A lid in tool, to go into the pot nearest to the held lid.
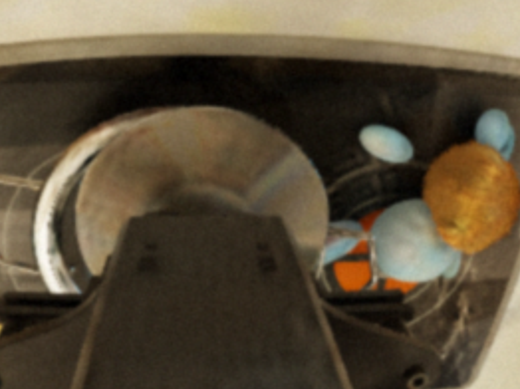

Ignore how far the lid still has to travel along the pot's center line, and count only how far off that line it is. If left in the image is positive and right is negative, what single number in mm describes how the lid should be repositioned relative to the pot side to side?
+8 mm
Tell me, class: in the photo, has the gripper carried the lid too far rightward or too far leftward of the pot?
It has carried it too far rightward.
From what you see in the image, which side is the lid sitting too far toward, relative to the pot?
The right
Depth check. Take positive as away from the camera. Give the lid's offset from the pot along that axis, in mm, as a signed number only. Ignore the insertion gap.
-12
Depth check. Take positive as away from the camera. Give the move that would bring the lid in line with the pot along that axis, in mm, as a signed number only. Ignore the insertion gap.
+12
